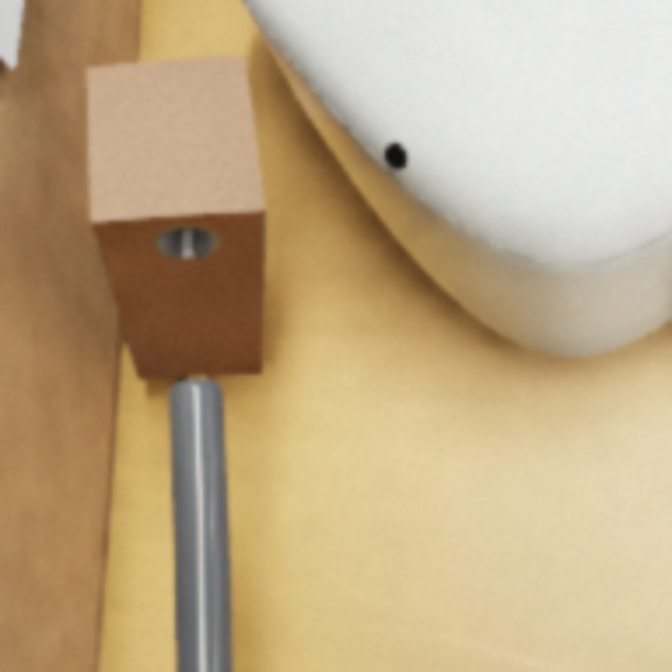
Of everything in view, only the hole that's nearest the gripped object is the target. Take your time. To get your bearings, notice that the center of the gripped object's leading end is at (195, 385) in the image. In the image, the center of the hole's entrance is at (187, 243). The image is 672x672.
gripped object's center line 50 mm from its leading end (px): (204, 636)
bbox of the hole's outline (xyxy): [158, 228, 215, 257]
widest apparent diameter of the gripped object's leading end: 54 px
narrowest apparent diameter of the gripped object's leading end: 19 px
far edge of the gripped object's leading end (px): (195, 395)
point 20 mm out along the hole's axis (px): (192, 325)
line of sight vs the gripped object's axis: 69 deg
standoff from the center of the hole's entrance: 33.5 mm
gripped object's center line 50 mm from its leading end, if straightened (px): (204, 635)
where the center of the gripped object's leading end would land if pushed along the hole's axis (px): (186, 243)
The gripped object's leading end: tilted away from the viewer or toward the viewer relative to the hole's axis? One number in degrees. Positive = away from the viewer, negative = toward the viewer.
-2
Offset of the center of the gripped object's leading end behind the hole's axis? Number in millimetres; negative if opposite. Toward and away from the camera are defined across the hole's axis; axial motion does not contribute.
0.0
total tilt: 2 deg
